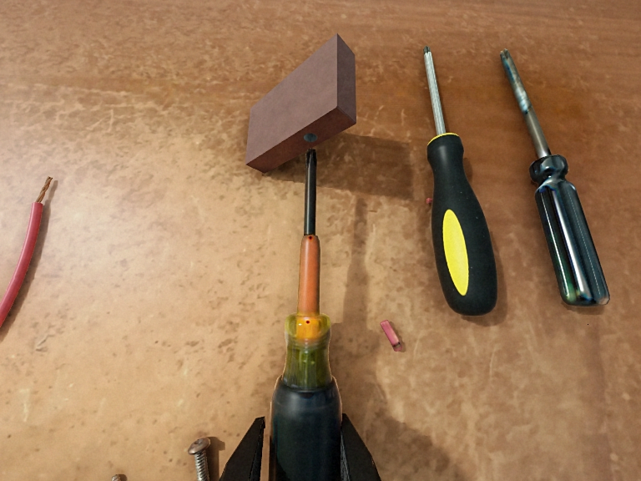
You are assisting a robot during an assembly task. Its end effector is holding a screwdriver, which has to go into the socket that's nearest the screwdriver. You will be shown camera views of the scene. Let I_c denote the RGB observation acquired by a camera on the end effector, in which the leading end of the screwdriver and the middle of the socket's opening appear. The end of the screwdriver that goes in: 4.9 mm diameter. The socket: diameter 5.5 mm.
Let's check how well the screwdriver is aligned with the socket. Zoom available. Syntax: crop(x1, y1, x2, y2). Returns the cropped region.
crop(260, 90, 380, 210)
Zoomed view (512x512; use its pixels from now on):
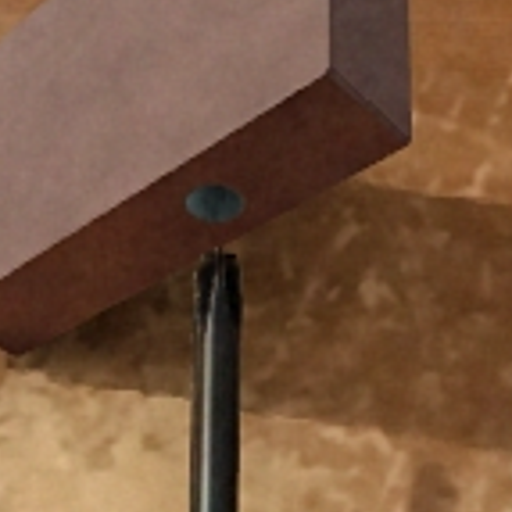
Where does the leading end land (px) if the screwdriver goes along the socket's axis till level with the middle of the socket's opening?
(220, 218)
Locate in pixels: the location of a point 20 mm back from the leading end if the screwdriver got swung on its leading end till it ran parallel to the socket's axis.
(214, 439)
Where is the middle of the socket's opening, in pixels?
(214, 203)
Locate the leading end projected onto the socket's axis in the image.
(213, 239)
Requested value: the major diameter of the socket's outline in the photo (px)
56 px
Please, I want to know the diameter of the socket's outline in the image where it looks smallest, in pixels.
35 px
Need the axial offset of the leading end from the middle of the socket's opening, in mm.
4.0 mm
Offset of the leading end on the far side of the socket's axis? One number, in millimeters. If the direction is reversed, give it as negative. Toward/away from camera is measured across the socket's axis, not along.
2.2
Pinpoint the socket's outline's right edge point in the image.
(242, 205)
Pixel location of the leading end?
(219, 253)
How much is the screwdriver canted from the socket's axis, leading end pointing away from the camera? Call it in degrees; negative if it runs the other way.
-6
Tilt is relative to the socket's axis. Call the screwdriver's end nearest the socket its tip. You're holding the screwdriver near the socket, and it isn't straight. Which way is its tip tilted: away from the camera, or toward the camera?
toward
